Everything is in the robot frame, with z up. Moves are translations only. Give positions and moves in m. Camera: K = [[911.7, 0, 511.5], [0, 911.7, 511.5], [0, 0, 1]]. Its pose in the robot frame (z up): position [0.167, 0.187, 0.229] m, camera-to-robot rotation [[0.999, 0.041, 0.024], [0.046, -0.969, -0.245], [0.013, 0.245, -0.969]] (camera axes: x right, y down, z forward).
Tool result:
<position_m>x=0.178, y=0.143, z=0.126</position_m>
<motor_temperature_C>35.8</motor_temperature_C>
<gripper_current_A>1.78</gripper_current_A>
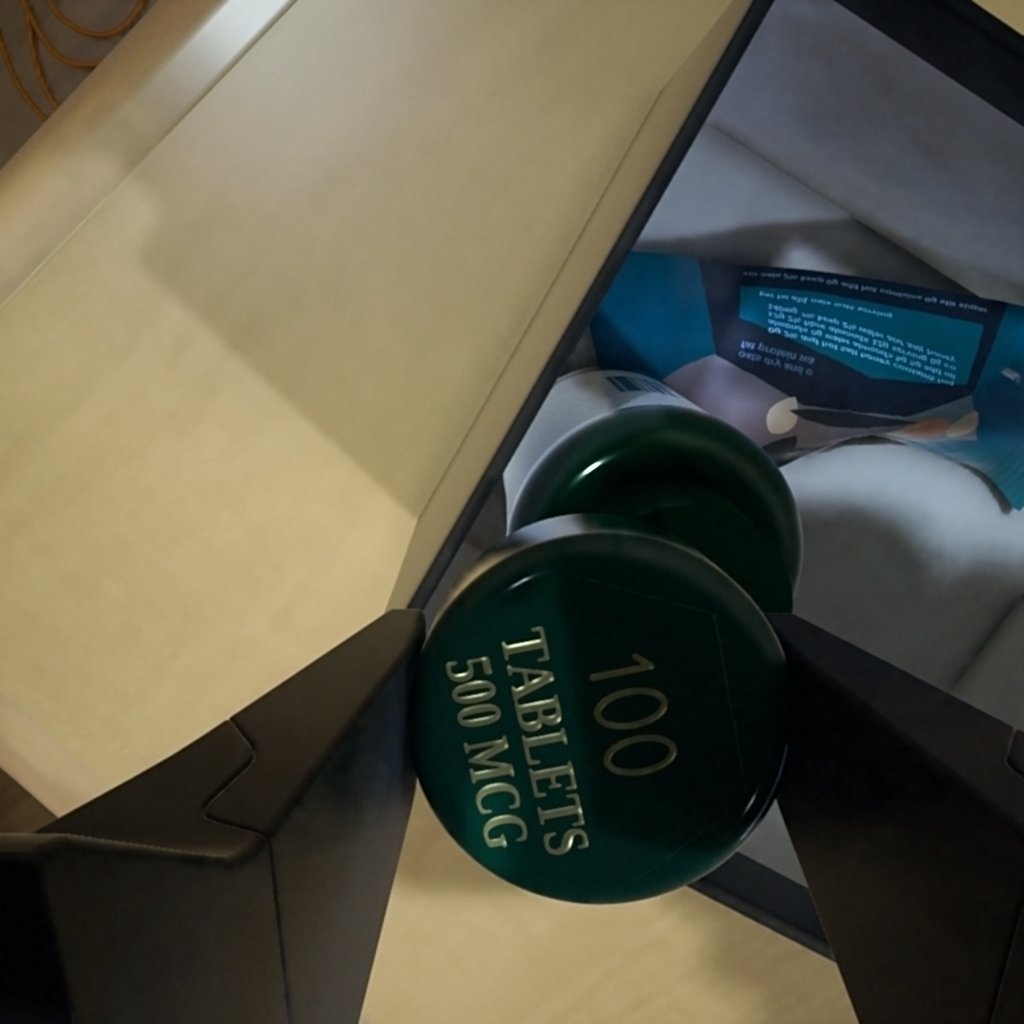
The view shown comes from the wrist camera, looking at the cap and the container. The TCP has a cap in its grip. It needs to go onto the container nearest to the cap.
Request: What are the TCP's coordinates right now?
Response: x=0.178, y=0.143, z=0.126
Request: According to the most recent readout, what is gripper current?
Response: 1.78 A
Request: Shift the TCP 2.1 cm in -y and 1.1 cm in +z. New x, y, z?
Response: x=0.178, y=0.122, z=0.137
